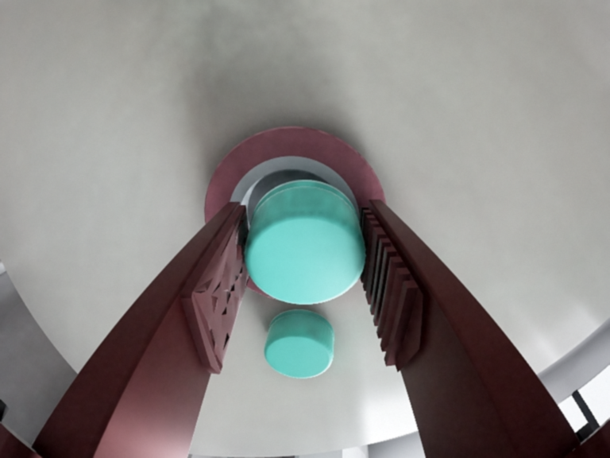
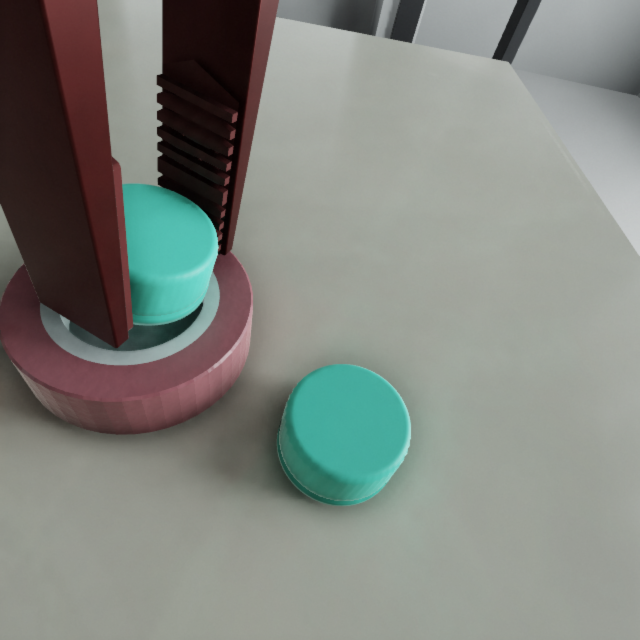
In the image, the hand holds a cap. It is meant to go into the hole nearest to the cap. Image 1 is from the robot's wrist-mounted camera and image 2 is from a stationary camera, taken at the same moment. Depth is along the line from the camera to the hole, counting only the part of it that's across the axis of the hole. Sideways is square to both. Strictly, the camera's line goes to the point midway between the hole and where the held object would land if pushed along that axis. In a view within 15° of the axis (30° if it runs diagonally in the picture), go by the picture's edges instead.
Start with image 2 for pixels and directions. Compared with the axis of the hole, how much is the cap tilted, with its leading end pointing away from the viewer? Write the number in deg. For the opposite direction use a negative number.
7
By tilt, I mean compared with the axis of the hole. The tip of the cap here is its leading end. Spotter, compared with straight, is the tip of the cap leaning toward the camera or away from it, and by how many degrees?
Away from the camera, 7°
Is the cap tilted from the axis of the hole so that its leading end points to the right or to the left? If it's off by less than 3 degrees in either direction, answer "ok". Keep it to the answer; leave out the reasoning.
left
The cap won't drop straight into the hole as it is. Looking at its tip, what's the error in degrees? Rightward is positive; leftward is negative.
-12°
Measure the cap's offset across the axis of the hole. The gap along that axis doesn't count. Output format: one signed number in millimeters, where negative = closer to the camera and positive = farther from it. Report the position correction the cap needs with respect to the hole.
-3
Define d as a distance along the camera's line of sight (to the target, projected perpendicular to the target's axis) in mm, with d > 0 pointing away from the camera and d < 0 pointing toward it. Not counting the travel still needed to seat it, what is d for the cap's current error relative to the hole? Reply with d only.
3
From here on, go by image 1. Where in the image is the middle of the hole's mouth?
(291, 224)
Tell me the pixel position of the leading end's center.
(304, 229)
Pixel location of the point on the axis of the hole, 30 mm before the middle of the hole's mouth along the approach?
(274, 268)
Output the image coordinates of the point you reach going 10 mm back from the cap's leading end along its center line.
(305, 249)
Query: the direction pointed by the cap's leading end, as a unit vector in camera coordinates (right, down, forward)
[-0.01, -0.55, 0.84]
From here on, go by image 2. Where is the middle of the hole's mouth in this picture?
(134, 294)
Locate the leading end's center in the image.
(144, 273)
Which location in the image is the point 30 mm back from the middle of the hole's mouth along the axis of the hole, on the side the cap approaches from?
(112, 202)
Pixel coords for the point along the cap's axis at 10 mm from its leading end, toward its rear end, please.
(148, 247)
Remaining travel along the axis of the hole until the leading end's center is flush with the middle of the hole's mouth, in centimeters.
0.4 cm
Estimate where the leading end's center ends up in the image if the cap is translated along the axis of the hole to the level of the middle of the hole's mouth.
(146, 284)
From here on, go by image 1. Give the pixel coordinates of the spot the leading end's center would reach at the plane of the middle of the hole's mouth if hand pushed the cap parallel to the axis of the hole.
(305, 224)
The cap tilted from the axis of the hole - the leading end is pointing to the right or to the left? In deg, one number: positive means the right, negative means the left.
-9
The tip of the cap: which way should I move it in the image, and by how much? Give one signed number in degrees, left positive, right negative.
-9°
